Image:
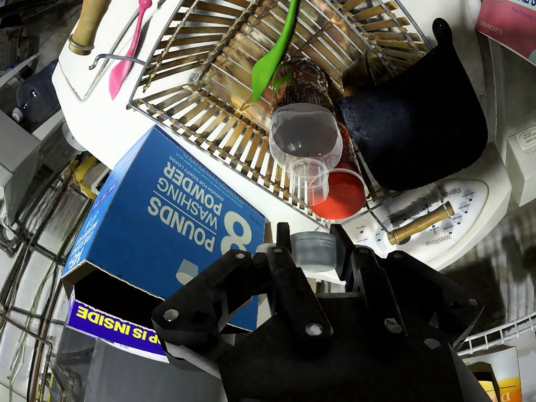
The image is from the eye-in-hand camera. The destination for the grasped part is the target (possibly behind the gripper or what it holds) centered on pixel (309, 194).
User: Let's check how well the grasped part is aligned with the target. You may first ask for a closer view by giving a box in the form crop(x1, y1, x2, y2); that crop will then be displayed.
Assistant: crop(240, 130, 390, 280)
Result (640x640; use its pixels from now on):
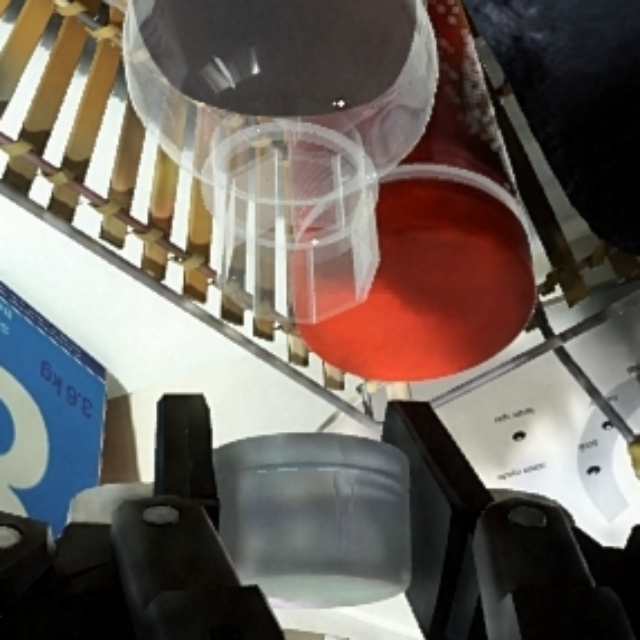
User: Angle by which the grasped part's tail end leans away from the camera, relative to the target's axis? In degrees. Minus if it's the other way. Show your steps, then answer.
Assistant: Leading end at (304,465)
10 mm back along its center line: (304,531)
If it were straight, that would be at (304,525)
The difference has a component of 7.7 px further from the camera
At about 3.23 px/mm, that's 7.7 / 3.23 = 2.4 mm
Its tail end leans asin(2.4 / 10) = 14° that way, so its leading end points nearer to the camera
=> 14
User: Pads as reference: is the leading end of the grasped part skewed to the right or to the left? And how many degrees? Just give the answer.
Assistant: 1° right
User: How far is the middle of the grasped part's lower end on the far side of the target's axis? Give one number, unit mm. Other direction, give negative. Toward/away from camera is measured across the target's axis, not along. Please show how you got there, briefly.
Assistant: Leading end at (304,465), target at (296,273)
Gap along the axis ≈ 31.3 mm
Pushed straight on, it lands at (299,302)
Its miss has a component of 28.4 px further from the camera
Scale that way ≈ 4.0 px/mm
Offset = 28.4 / 4.0 = 7.1 mm
=> 7.1
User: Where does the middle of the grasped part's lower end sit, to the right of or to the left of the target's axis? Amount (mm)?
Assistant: 0.4 mm right
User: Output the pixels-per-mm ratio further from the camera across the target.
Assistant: 4.1
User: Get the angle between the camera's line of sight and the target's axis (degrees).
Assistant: 49
